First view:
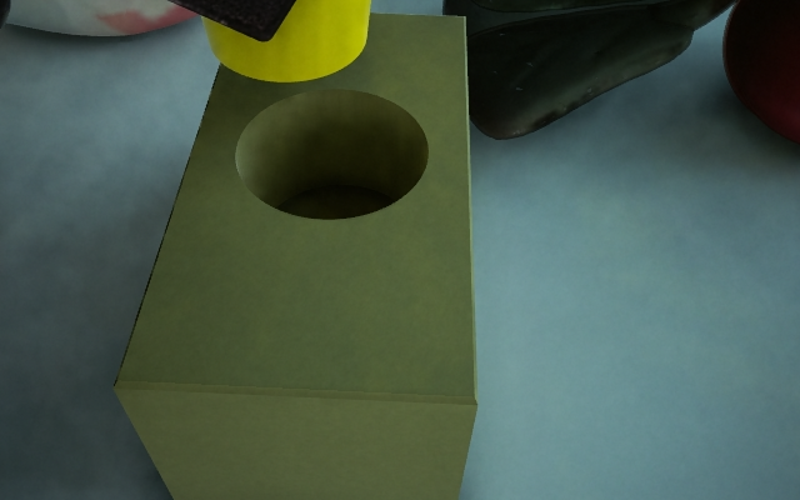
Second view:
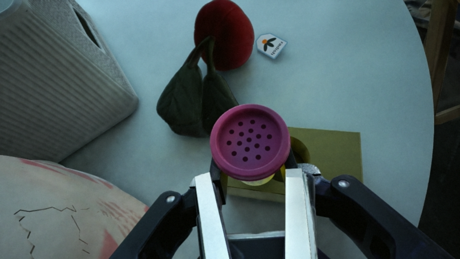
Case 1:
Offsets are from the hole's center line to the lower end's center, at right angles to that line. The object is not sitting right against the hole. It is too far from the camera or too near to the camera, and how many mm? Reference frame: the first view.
Too far from the camera, by 25.9 mm.

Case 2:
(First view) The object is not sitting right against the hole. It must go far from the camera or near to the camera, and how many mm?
Near to the camera, by 25.9 mm.

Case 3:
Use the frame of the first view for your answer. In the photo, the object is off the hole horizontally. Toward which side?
The left side

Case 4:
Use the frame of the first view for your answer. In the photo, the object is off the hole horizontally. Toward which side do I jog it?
The right side

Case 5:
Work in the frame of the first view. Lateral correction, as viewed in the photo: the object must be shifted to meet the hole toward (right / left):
Right
